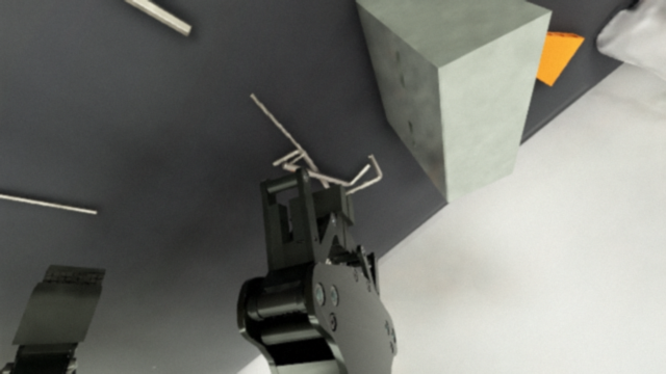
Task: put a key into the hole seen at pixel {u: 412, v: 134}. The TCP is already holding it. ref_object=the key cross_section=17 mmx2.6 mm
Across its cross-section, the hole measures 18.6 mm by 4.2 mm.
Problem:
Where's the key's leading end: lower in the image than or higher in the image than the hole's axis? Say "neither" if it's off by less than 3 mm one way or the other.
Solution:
lower
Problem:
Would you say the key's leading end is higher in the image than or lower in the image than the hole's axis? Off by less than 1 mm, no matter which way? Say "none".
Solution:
lower
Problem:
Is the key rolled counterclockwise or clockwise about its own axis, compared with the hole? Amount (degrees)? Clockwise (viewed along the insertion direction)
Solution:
counterclockwise, 9°
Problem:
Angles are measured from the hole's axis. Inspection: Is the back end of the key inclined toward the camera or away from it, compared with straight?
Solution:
The back end is inclined 5° away from the camera.
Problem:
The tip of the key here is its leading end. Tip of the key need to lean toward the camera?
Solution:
No
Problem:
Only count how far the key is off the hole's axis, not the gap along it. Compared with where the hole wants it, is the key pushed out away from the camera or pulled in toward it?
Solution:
Pulled in
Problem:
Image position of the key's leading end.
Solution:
x=378, y=165
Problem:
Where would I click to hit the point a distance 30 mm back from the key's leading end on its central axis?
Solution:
x=324, y=191
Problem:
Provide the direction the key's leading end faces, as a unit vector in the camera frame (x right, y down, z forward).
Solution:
[0.88, -0.43, -0.18]
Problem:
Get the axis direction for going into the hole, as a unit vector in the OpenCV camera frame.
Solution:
[0.90, -0.43, -0.09]
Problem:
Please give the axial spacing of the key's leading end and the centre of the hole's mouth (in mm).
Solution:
24.4 mm
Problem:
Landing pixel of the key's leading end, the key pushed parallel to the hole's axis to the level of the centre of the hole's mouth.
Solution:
x=423, y=143
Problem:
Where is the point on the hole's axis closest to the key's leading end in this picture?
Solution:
x=370, y=155
